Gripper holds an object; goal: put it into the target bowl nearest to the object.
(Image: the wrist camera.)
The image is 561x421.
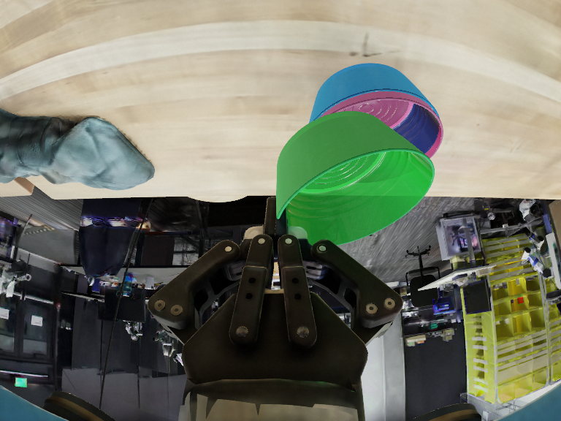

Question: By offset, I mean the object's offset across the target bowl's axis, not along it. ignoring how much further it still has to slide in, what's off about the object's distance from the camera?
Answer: it's too close
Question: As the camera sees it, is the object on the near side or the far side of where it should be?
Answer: the near side
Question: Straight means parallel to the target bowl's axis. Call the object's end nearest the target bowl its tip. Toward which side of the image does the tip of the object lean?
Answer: Left
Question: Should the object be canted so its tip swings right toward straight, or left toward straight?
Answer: Right
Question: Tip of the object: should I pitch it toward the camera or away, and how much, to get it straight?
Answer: Toward, 3°
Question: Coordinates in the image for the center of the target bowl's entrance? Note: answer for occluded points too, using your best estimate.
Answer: (376, 148)
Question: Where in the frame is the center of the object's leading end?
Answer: (334, 155)
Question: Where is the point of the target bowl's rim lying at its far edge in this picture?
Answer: (378, 181)
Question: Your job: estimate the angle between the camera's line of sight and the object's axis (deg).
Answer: 54 degrees
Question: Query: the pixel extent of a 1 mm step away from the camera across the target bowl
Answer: 0.7
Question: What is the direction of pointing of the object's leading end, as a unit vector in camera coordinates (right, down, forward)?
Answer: [-0.24, -0.83, 0.50]
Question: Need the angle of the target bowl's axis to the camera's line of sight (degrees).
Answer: 56 degrees
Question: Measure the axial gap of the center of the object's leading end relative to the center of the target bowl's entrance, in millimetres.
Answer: 11.9 mm
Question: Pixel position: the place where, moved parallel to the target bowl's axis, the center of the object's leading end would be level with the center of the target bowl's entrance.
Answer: (333, 143)
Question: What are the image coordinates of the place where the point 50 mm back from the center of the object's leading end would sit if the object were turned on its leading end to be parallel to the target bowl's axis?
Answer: (341, 215)
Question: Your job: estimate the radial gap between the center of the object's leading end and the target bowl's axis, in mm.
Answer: 38.3 mm
